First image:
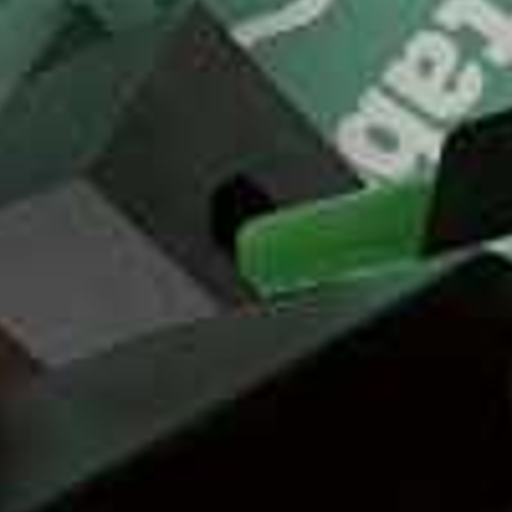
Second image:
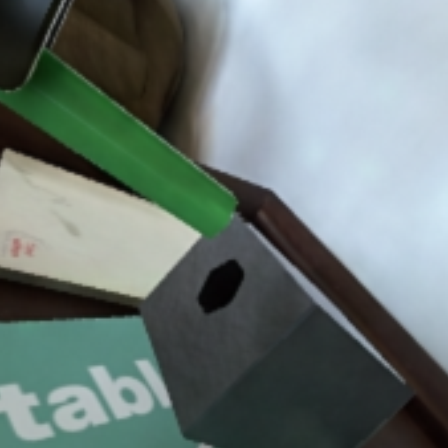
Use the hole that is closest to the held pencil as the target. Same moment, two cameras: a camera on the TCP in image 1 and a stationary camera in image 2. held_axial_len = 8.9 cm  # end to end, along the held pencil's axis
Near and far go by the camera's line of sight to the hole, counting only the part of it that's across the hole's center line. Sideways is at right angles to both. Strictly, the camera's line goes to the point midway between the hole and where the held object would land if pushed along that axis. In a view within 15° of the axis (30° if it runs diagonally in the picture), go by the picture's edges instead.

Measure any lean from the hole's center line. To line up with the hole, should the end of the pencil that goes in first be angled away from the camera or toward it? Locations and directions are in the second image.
away
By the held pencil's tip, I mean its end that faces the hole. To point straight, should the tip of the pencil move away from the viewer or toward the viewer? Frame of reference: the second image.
away
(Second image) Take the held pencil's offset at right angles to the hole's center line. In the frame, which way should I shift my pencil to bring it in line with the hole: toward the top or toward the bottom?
bottom
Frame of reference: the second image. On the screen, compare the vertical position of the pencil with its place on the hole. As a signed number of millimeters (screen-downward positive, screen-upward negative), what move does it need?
+10 mm
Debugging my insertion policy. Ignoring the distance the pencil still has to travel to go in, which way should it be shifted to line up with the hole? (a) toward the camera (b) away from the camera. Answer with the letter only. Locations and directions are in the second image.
b
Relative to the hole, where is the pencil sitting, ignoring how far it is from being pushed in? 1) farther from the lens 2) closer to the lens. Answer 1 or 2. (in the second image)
2
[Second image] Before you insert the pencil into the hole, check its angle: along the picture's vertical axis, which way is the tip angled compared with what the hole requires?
Up
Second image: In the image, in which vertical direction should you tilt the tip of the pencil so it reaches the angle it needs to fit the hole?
Down
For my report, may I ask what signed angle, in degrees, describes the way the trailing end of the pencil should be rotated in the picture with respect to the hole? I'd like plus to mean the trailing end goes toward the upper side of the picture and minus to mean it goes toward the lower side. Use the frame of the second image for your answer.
+6°
